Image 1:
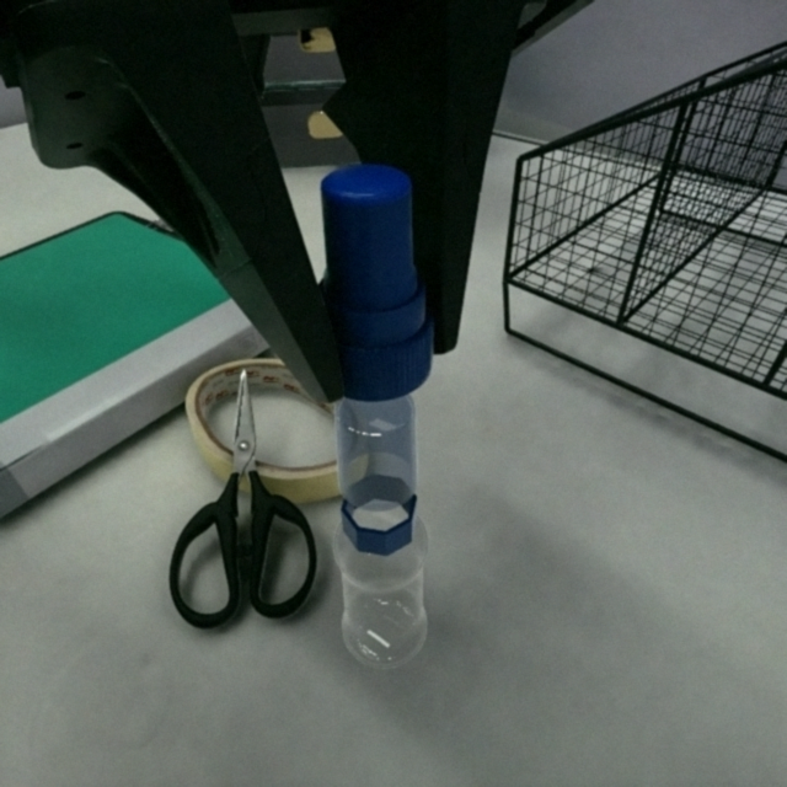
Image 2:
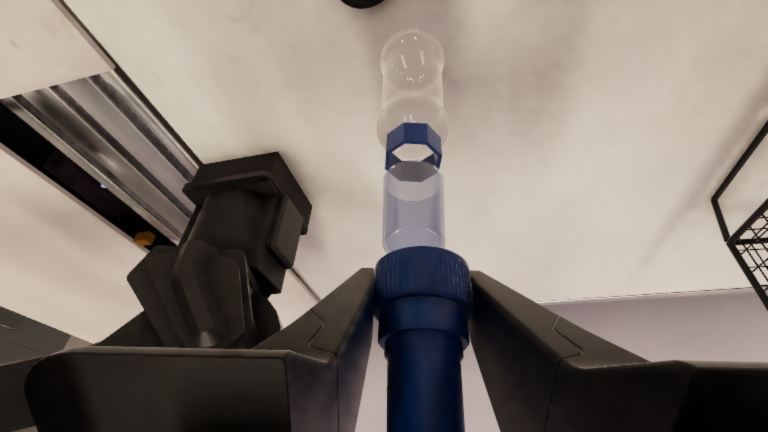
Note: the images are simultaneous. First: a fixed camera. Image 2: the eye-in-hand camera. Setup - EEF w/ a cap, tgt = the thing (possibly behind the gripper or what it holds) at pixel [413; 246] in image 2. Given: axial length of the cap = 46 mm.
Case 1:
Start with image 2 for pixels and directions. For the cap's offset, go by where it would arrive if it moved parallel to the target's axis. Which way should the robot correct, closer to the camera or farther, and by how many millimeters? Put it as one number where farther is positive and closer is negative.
+2.4 mm

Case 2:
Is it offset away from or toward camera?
Toward

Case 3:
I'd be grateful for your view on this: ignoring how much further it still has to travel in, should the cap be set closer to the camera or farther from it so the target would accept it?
farther

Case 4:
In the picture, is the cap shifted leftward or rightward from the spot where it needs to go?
It's shifted rightward.
